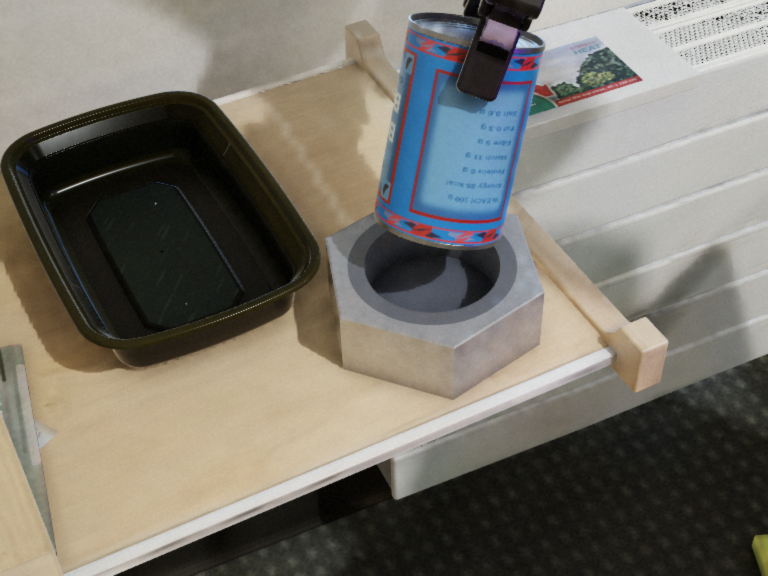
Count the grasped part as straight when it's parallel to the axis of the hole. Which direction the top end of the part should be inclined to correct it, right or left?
It should be inclined to the left.
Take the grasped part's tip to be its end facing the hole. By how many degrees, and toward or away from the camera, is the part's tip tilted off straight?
22.5 degrees, toward the camera.
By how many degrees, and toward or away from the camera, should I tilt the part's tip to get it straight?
22.5 degrees, away from the camera.
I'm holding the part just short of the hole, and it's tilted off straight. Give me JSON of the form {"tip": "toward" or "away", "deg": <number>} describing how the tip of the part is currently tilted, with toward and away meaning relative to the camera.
{"tip": "toward", "deg": 22.5}
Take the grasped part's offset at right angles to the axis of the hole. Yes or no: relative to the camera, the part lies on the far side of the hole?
Yes
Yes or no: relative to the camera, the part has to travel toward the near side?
Yes
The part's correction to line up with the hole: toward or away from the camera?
Toward
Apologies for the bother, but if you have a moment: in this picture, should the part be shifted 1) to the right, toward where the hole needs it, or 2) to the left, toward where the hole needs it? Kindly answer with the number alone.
2
